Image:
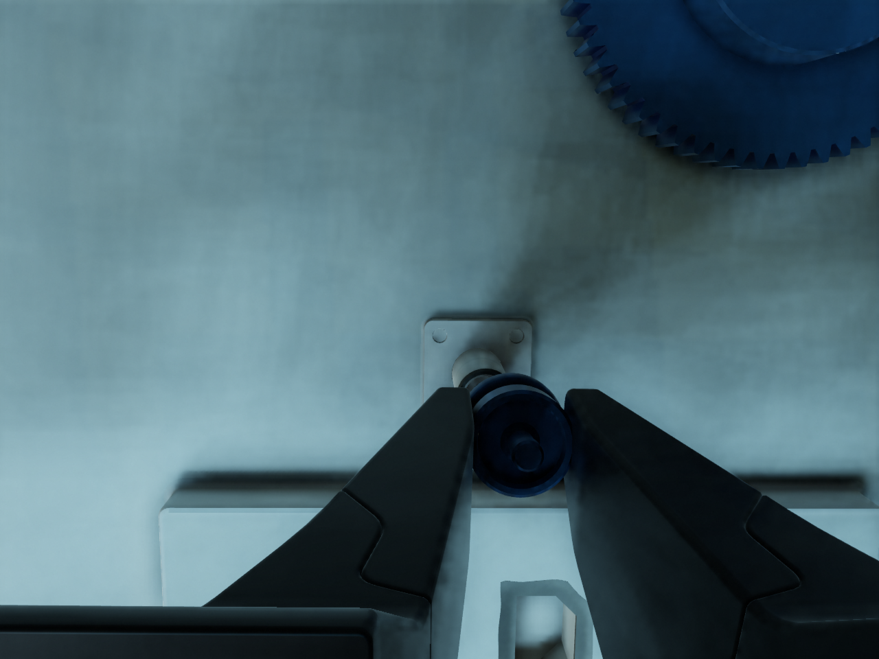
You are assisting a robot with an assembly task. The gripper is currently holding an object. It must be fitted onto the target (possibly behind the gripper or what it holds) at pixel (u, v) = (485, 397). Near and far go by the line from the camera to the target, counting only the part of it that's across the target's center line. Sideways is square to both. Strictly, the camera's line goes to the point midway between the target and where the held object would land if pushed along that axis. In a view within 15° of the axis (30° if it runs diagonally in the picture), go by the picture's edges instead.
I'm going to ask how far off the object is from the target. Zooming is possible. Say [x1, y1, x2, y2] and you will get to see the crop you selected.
[430, 310, 620, 500]
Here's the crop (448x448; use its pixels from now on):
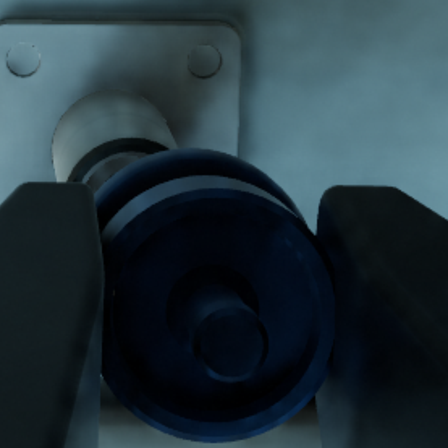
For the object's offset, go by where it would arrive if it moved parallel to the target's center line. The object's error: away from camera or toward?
Away from the camera.
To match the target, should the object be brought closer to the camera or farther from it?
Closer
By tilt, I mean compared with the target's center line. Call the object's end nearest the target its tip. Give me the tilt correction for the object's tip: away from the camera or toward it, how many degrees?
Toward the camera, 7°
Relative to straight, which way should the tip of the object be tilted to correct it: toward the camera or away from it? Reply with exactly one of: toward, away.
toward
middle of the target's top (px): (131, 206)
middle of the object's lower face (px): (188, 268)
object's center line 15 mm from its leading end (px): (215, 316)
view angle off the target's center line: 16°
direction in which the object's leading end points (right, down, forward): [-0.01, -0.05, 1.00]
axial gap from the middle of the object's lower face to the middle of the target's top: 2.3 mm
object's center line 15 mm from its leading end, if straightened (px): (221, 351)
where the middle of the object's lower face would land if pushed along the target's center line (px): (184, 258)
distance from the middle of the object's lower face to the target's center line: 4.7 mm
